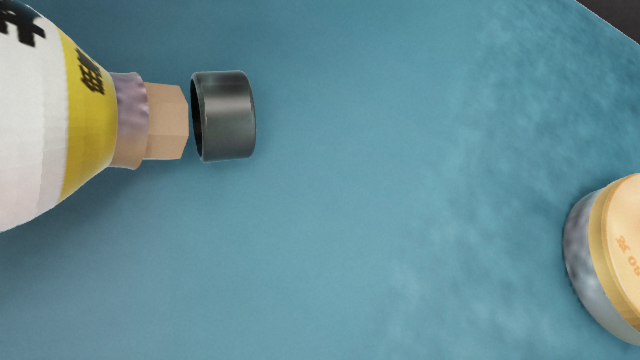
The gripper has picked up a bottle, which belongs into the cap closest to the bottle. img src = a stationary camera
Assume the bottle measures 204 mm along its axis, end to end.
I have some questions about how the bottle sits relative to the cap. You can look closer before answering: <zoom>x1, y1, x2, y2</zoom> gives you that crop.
<zoom>0, 0, 310, 310</zoom>
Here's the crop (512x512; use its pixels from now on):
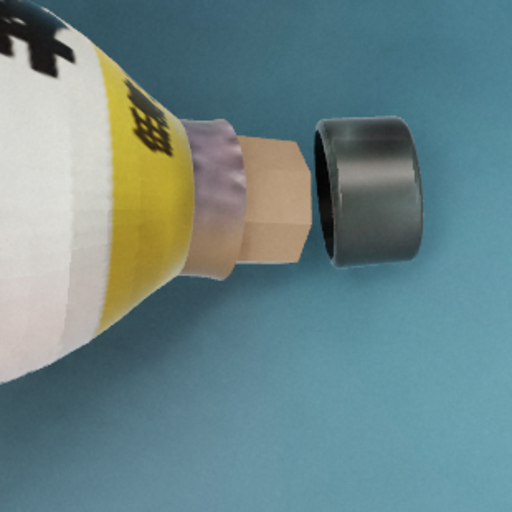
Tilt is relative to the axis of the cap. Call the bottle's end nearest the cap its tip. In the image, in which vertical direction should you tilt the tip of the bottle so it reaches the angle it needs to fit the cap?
Up
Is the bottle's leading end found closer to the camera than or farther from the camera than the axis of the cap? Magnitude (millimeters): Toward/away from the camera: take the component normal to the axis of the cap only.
Can't tell exactly from this view: probably between 7.0 mm closer and 6.0 mm farther. A closer look or another angle would help.
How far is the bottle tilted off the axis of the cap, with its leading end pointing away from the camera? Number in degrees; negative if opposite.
18
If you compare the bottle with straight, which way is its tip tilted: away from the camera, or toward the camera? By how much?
Away from the camera, 18 degrees
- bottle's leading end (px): (287, 204)
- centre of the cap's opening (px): (324, 195)
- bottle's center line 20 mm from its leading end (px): (177, 198)
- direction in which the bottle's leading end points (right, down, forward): [0.78, -0.02, 0.63]
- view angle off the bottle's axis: 69 degrees
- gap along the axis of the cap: 7.3 mm
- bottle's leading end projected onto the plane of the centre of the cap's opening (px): (325, 201)
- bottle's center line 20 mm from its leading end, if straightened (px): (175, 212)
